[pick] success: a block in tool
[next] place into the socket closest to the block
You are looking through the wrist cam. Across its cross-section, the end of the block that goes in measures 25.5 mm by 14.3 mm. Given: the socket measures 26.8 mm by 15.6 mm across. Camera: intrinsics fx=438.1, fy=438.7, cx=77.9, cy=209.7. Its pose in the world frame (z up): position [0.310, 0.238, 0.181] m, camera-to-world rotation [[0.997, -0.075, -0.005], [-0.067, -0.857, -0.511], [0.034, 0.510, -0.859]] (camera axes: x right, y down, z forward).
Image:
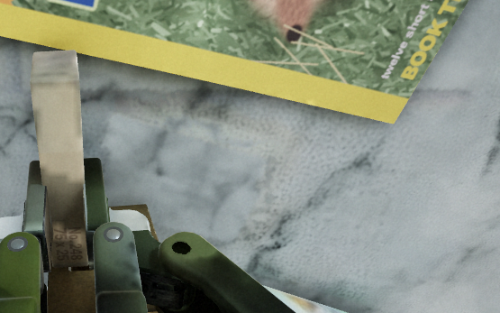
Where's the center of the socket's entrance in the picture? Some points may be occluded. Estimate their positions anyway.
(87, 250)
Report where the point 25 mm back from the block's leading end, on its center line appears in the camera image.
(65, 196)
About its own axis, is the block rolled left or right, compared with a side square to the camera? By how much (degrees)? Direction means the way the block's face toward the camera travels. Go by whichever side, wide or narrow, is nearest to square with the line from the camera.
left, 2 deg
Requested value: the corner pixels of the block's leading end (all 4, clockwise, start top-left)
(52, 226), (85, 224), (89, 267), (52, 269)
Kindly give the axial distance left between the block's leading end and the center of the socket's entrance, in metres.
0.0026 m
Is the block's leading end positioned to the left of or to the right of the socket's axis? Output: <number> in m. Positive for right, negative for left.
-0.0069
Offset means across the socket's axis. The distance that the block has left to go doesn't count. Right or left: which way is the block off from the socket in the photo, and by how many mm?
Left, 6.9 mm
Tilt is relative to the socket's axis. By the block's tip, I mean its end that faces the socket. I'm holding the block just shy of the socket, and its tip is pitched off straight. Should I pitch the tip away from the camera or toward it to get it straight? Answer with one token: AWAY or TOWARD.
TOWARD
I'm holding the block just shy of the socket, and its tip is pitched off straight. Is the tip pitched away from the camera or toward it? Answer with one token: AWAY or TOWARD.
AWAY
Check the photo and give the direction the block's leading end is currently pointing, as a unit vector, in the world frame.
[-0.01, -0.99, -0.13]
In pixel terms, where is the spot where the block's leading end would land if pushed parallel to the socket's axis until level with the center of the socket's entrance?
(70, 250)
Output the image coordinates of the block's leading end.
(69, 245)
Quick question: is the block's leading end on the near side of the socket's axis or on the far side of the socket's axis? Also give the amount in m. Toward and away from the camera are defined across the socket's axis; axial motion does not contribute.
far side, 0.0005 m
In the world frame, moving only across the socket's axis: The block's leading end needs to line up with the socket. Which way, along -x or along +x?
+x
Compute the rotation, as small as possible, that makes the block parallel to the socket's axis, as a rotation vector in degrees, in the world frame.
[-8, 0, 0]
